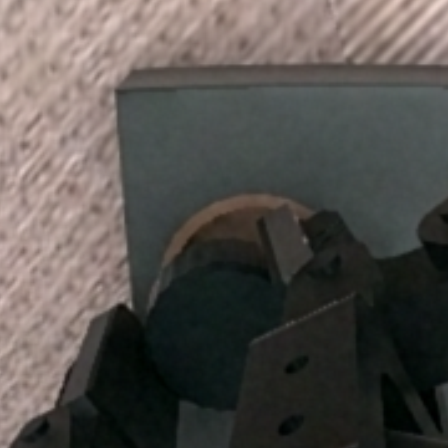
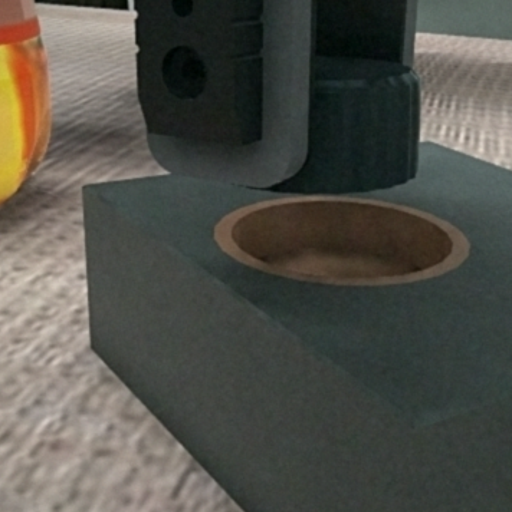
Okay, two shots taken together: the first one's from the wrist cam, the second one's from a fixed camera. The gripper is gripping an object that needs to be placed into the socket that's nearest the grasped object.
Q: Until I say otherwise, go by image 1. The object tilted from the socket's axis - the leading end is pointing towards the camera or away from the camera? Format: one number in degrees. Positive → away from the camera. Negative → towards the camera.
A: 4

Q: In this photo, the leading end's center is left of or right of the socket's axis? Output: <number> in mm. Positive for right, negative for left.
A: -6.2

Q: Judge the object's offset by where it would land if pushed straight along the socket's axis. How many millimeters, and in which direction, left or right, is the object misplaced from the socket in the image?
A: 6.2 mm, left
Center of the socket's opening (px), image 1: [255, 286]
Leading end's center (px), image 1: [227, 312]
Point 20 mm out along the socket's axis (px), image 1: [260, 328]
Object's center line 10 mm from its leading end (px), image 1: [227, 332]
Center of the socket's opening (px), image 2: [342, 235]
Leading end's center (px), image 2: [314, 168]
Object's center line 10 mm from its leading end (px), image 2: [315, 102]
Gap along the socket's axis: 12.0 mm
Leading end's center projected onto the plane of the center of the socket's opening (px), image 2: [310, 241]
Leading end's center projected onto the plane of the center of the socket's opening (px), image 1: [226, 288]

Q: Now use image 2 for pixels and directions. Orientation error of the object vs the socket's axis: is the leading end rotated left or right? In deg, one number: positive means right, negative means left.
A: 2

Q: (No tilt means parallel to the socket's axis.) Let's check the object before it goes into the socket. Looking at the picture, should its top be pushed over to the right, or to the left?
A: Right
